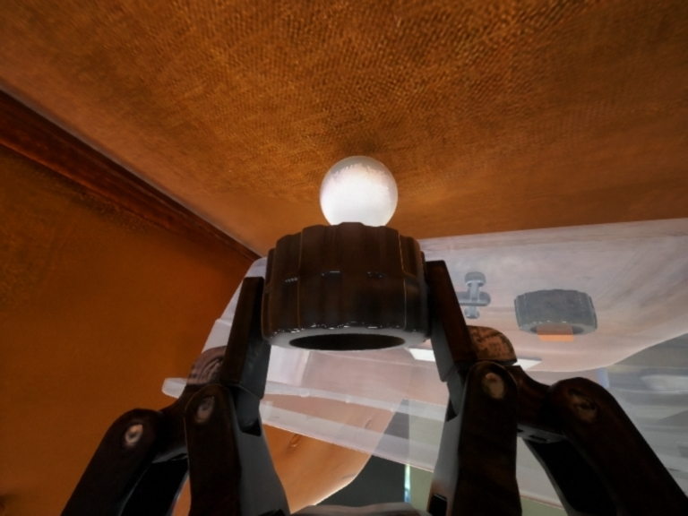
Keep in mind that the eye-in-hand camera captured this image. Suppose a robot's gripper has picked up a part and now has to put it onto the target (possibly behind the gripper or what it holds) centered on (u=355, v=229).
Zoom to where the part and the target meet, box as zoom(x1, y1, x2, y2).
zoom(230, 170, 440, 380)
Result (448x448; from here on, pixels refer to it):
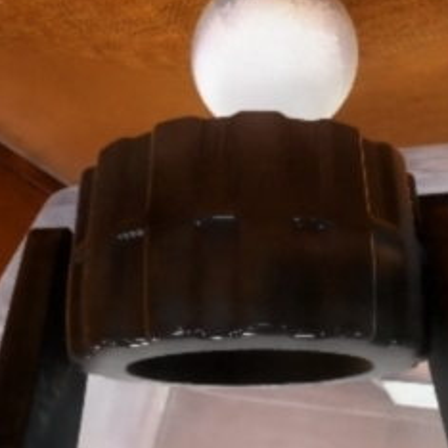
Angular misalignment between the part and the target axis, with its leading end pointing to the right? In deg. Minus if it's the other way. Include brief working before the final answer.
Leading end at (246, 197)
30 mm back along its center line: (249, 360)
If it were straight, that would be at (230, 359)
The difference has a component of 19.3 px to the right
At about 6.01 px/mm, that's 19.3 / 6.01 = 3.2 mm
Its tail end leans asin(3.2 / 30) = 6° that way, so its leading end points to the left
So: -6
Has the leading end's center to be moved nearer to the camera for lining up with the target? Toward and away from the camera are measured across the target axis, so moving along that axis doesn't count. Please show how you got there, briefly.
Leading end at (246, 197), target at (267, 126)
Gap along the axis ≈ 17.8 mm
Pushed straight on, it lands at (255, 118)
Its miss has a component of 6.8 px nearer to the camera
Scale that way ≈ 2.64 px/mm
Offset = 6.8 / 2.64 = 2.6 mm
So: No
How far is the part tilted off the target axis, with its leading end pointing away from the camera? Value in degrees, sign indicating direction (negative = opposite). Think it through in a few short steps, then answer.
If it were straight, the part would be seen about 65° from end-on
It's seen about 65° from end-on
Its tail end leans 65 - 65 = 0°
So: 0
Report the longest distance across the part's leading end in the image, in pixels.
330 px
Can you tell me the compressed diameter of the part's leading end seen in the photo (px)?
145 px
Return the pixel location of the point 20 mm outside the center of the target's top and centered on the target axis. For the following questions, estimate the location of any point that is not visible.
(259, 214)
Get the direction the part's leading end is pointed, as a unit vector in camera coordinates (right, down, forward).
[-0.01, -0.90, 0.44]
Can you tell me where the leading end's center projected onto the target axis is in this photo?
(260, 204)
